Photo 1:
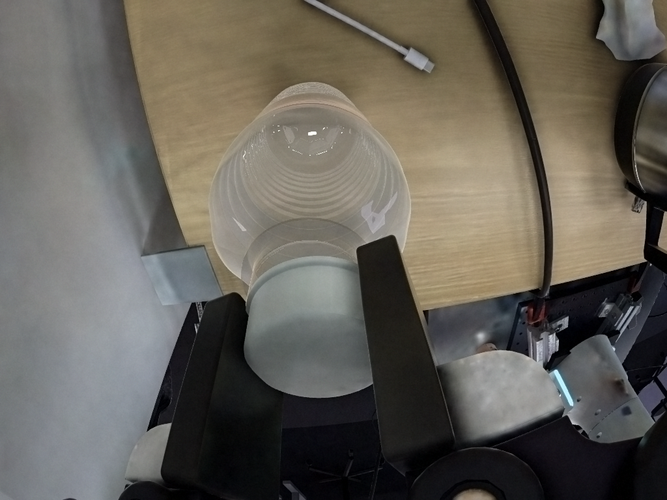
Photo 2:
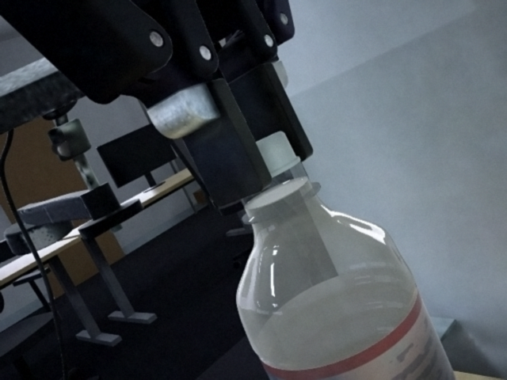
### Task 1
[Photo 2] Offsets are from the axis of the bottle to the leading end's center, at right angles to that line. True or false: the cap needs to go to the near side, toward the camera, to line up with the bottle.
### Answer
False

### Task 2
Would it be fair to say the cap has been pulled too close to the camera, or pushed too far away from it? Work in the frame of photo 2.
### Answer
pulled

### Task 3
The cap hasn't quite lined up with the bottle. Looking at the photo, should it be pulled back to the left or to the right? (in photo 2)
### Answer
It should be pulled back to the right.

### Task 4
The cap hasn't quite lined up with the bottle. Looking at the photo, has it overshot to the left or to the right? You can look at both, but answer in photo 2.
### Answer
It has overshot to the left.

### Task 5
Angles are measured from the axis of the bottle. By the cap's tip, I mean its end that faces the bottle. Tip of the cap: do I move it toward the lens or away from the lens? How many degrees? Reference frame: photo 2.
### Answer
Away from the lens, 4°

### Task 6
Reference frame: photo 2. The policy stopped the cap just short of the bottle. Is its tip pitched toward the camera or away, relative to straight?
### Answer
Its tip is pitched toward the camera.

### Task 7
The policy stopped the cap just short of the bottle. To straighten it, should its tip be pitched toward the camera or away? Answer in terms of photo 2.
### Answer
Its tip should be pitched away from the camera.
